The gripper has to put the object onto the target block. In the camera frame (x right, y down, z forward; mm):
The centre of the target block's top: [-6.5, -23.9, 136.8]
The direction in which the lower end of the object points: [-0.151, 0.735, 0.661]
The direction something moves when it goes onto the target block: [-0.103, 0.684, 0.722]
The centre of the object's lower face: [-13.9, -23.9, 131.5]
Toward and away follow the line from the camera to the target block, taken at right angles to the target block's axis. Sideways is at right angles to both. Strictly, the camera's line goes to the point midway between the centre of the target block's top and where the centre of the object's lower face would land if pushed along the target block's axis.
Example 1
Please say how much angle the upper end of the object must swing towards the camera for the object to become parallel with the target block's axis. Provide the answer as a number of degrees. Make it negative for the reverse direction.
+4.5
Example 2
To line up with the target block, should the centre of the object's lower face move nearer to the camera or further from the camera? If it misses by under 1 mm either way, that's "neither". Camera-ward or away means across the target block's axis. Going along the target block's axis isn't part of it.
Further
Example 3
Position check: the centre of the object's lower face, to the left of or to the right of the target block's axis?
Left
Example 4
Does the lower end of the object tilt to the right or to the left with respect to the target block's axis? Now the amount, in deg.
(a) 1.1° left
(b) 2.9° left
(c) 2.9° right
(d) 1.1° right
b
